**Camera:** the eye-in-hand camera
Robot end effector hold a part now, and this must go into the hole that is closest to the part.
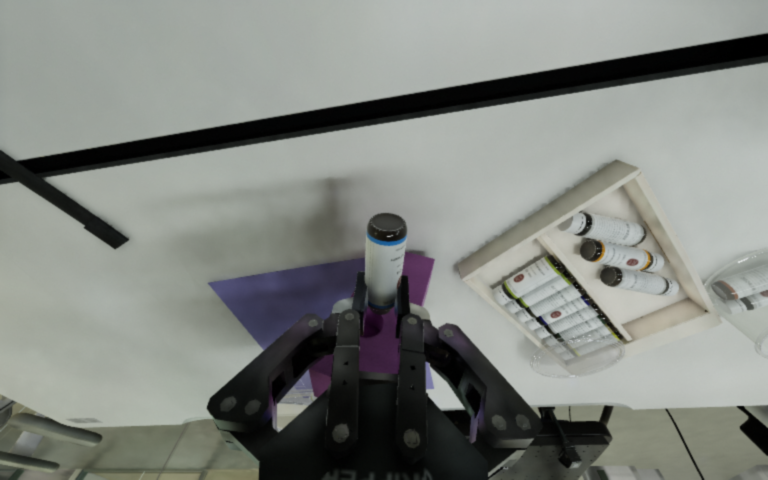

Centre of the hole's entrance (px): (366, 322)
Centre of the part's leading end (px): (380, 305)
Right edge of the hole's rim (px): (383, 323)
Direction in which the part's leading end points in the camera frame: [-0.07, 0.81, 0.58]
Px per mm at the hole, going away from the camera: 1.0
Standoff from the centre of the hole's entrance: 32.8 mm
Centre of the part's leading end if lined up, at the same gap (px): (367, 294)
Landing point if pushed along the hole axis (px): (378, 333)

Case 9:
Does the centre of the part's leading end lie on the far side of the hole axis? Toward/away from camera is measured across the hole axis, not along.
No

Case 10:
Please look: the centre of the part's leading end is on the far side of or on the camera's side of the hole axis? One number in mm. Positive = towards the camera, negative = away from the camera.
10.0

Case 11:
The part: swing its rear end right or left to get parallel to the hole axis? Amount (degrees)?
Left, 0.6 degrees

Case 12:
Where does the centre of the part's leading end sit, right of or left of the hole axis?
Right
